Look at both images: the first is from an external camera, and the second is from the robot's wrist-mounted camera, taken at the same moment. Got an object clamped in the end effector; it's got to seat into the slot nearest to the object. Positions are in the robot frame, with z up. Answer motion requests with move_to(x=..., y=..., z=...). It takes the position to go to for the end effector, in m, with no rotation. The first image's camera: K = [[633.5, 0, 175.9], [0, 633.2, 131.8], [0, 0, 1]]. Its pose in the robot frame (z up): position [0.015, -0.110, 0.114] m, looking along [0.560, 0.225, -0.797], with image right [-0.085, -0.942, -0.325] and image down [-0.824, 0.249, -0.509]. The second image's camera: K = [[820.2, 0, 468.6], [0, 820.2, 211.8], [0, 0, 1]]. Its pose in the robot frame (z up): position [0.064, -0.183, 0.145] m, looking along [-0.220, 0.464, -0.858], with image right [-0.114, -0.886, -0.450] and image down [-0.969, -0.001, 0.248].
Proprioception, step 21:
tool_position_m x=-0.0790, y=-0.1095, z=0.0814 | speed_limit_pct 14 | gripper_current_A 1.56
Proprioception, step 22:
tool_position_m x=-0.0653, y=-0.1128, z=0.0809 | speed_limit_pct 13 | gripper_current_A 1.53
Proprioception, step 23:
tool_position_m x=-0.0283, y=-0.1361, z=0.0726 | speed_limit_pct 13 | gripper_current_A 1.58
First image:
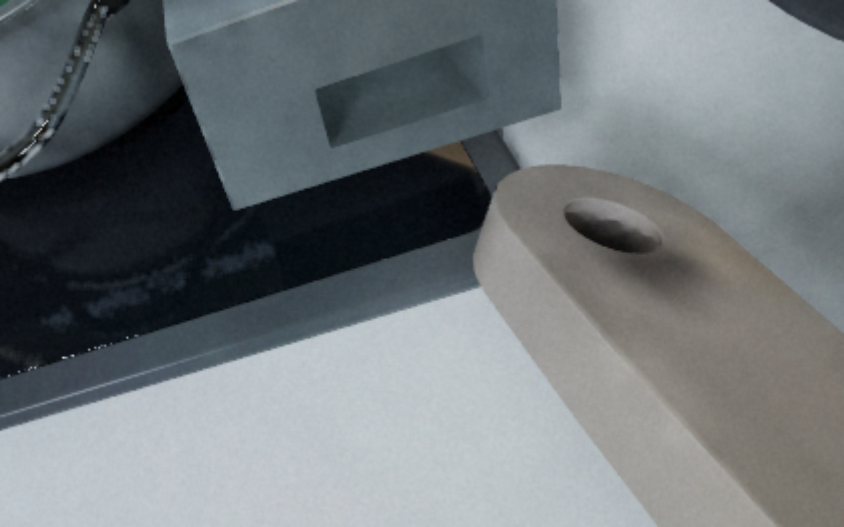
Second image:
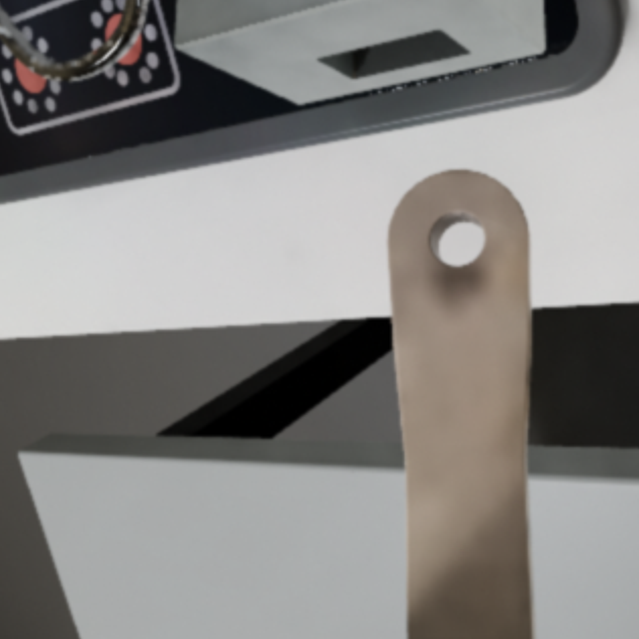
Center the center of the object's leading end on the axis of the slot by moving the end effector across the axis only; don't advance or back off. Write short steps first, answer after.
Now at x=-0.0283, y=-0.1361, z=0.0726
Move by x=0.0018, y=0.0072, z=0.0058
x: -0.0283 + 0.0018 = -0.0265
y: -0.1361 + 0.0072 = -0.1289
z: 0.0726 + 0.0058 = 0.0784
So: move_to(x=-0.0265, y=-0.1289, z=0.0784)
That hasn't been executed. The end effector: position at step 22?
x=-0.0653, y=-0.1128, z=0.0809
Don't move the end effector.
move_to(x=-0.0283, y=-0.1361, z=0.0726)
